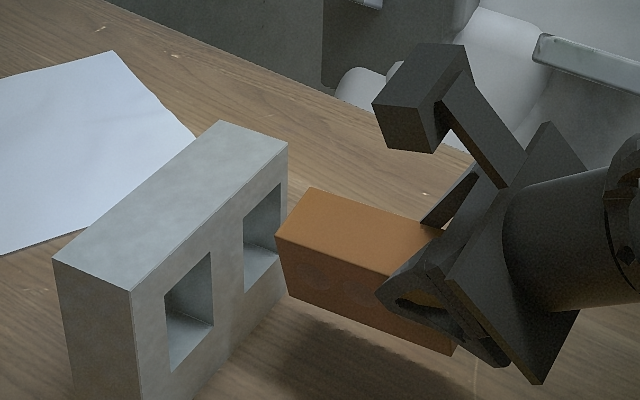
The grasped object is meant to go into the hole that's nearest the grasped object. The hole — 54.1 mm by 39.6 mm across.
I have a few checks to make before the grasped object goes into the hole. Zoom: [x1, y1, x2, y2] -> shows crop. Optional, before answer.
[180, 60, 440, 320]
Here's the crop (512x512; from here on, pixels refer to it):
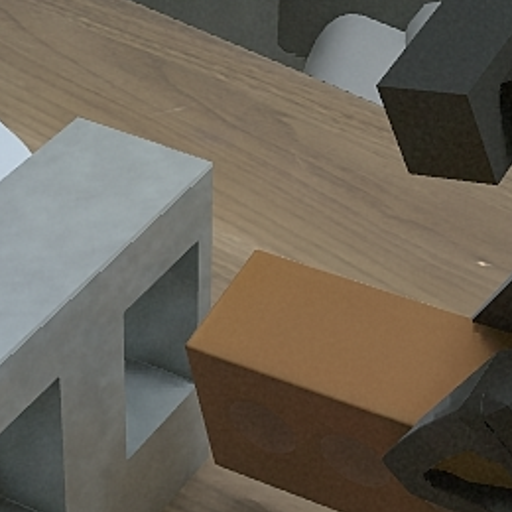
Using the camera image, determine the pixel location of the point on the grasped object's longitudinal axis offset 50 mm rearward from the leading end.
(392, 412)
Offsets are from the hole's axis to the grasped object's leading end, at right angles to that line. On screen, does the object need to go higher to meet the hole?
No
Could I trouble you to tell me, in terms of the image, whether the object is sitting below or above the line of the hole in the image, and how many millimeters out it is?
Above, 5 mm
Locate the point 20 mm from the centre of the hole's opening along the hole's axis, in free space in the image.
(222, 374)
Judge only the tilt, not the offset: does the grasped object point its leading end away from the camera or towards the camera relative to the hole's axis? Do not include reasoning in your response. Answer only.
Away
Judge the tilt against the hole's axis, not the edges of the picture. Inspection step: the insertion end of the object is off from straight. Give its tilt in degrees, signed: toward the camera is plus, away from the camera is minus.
-3°
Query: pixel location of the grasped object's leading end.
(233, 357)
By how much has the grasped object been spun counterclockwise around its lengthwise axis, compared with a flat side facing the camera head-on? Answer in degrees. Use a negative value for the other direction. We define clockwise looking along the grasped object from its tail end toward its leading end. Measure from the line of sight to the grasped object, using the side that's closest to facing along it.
-34
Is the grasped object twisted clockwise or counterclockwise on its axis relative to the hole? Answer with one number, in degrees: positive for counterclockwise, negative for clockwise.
14
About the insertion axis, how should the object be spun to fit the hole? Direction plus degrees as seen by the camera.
CW 14°
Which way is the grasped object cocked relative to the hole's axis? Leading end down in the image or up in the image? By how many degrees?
Down, 1°
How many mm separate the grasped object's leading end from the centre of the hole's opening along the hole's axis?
22 mm
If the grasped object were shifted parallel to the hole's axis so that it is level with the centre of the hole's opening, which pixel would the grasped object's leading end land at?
(165, 331)
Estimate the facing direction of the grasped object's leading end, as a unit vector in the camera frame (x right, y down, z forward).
[-0.87, -0.28, 0.41]
